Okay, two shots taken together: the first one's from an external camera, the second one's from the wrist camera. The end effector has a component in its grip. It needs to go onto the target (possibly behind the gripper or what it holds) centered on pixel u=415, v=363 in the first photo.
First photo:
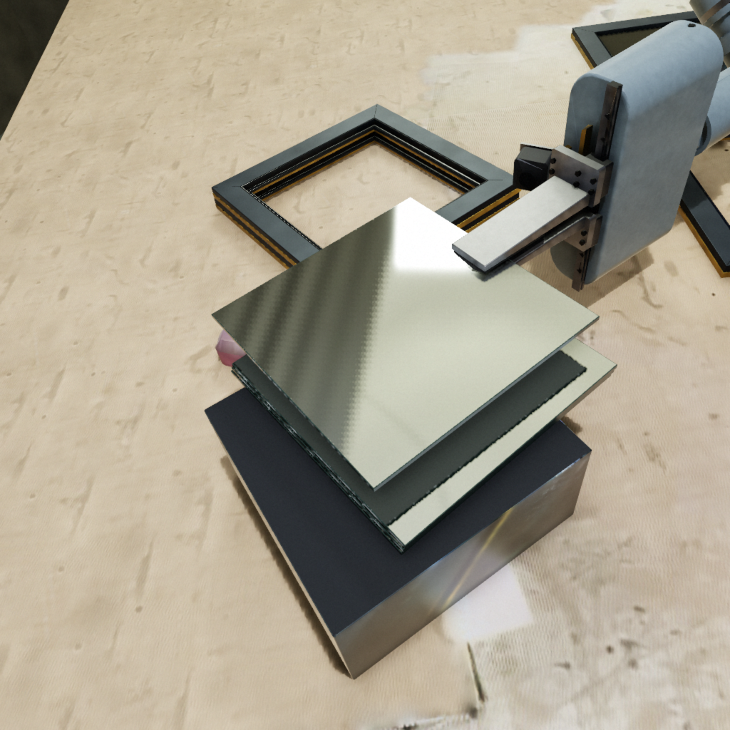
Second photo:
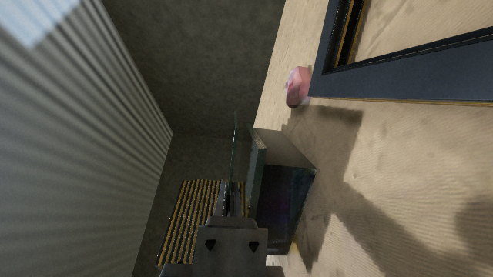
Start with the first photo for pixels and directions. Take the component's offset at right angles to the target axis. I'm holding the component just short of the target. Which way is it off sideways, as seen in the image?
Left.
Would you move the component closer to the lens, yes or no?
Yes
